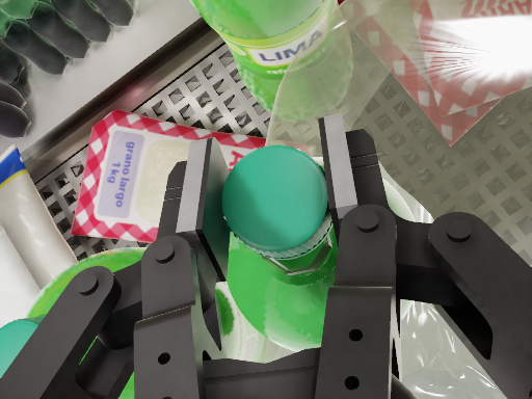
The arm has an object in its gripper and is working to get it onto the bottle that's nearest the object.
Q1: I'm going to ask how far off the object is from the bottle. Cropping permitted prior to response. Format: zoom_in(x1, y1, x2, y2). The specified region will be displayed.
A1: zoom_in(240, 150, 420, 330)
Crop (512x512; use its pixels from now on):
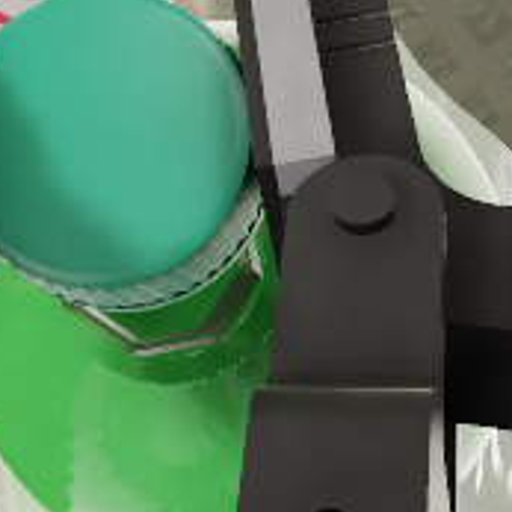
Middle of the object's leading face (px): [124, 164]
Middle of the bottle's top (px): [148, 249]
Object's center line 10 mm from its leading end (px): [107, 145]
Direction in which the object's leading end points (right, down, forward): [0.20, 0.20, 0.96]
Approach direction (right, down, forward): [0.21, 0.16, 0.96]
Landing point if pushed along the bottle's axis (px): [168, 201]
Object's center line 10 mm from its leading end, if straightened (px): [107, 149]

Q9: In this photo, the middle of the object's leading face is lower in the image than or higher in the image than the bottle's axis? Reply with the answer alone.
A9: Higher
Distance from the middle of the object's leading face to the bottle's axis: 6 mm
